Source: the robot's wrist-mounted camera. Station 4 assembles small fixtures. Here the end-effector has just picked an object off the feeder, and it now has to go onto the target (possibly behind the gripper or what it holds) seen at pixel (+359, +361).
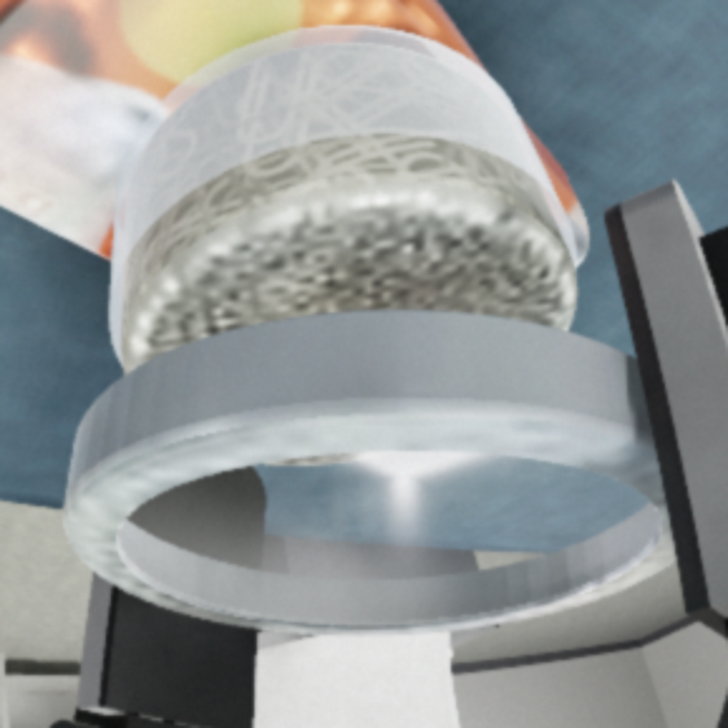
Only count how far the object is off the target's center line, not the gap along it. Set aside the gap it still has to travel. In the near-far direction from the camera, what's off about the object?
It's too near the camera.
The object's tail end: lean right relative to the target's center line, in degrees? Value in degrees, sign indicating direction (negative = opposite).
-10
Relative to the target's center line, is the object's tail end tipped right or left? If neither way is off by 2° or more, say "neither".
left
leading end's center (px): (387, 495)
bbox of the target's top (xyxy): [123, 190, 580, 471]
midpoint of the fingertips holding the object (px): (390, 379)
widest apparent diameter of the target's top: 462 px
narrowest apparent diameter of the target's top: 268 px
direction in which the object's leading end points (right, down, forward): [-0.08, -0.85, 0.52]
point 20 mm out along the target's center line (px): (394, 514)
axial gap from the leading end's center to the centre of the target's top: 19.7 mm
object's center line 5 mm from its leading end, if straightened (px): (398, 540)
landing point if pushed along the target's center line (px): (352, 339)
